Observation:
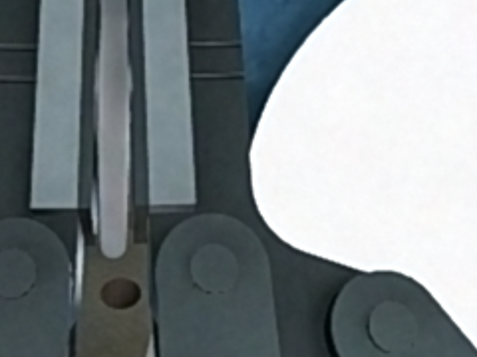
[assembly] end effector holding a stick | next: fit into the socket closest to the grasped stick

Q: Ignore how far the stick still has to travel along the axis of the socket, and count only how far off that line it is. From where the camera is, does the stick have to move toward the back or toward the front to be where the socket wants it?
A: front

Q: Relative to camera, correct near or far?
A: Near

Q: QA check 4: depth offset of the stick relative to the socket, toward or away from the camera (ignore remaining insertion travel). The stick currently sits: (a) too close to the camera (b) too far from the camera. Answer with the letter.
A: b

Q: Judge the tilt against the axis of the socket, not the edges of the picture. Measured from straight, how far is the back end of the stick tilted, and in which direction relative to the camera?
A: 28.9°, toward the camera

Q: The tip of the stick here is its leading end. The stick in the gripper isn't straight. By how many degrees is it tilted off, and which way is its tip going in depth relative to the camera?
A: 28.9°, tip away from the camera

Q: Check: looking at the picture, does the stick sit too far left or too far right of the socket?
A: Too far left

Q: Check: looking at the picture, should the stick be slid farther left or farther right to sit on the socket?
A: Farther right

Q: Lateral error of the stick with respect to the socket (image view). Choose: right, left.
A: Left
